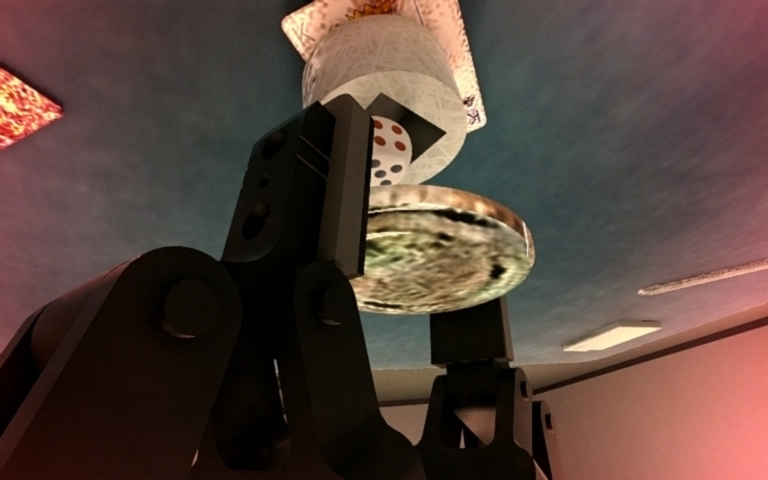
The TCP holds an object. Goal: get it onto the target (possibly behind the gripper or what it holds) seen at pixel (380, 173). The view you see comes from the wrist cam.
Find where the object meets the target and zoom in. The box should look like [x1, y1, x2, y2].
[240, 0, 680, 440]
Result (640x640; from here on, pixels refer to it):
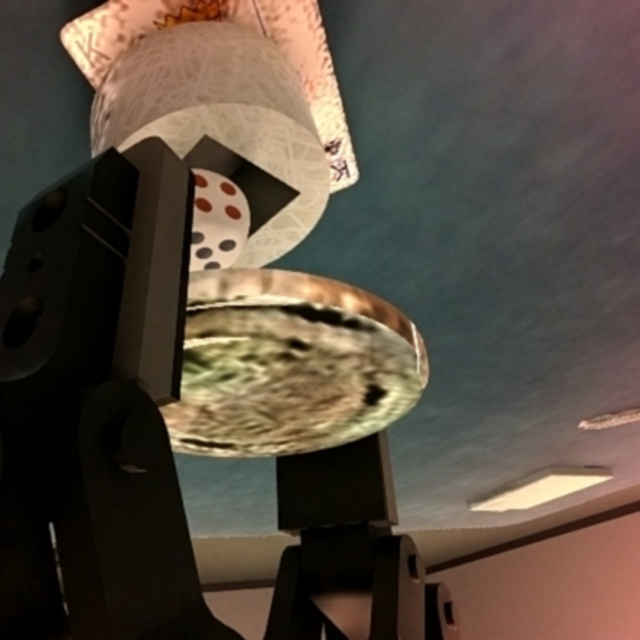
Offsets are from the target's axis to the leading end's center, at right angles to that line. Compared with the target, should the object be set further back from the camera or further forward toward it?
Further back
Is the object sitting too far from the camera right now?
No
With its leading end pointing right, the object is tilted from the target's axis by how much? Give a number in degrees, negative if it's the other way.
9.0
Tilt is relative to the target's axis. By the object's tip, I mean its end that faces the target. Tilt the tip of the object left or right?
Left
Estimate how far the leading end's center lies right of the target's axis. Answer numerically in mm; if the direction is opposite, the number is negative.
2.5
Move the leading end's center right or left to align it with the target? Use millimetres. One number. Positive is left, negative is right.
2.5
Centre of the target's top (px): (204, 253)
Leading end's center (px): (239, 378)
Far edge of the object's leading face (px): (248, 441)
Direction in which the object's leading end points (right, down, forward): [0.03, -0.87, 0.50]
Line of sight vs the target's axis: 50.1°
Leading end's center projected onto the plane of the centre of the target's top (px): (210, 216)
